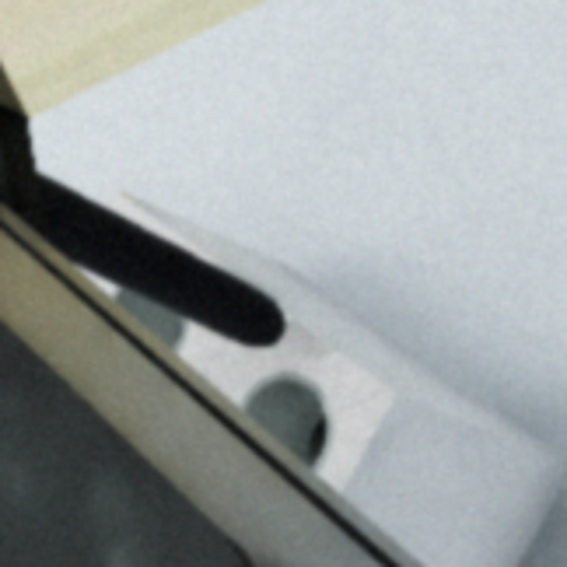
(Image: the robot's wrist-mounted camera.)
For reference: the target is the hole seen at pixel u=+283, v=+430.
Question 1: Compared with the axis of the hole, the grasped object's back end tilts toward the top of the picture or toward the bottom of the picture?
Up

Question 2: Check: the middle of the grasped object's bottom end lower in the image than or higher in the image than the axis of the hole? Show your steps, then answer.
Leading end at [276, 330], hole at [283, 430]
Gap along the axis ≈ 2.7 mm
Pushed straight in, it lands at [291, 336]
Its miss has a component of 89.9 px toward the top of the picture
Scale that way ≈ 9.68 px/mm
Offset = 89.9 / 9.68 = 9.3 mm
=> Higher

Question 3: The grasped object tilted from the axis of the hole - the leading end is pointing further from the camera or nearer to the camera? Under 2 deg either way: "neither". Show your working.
Leading end at [276, 330]
30 mm back along its center line: [76, 228]
If it were straight, that would be at [102, 258]
The difference has a component of 37.4 px further from the camera
At about 7.96 px/mm, that's 37.4 / 7.96 = 4.7 mm
Its back end leans asin(4.7 / 30) = 9° that way, so its leading end points nearer to the camera
=> Nearer

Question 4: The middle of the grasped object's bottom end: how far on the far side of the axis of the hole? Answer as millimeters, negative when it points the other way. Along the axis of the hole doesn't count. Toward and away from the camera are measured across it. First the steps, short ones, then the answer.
Leading end at [276, 330], hole at [283, 430]
Gap along the axis ≈ 2.7 mm
Pushed straight in, it lands at [291, 336]
Its miss has a component of 21.5 px further from the camera
Scale that way ≈ 8.25 px/mm
Offset = 21.5 / 8.25 = 2.6 mm
=> 2.6

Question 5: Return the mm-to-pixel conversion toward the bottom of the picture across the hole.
9.8

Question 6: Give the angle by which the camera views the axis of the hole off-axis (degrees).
35 deg

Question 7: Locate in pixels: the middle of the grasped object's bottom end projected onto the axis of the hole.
[268, 424]
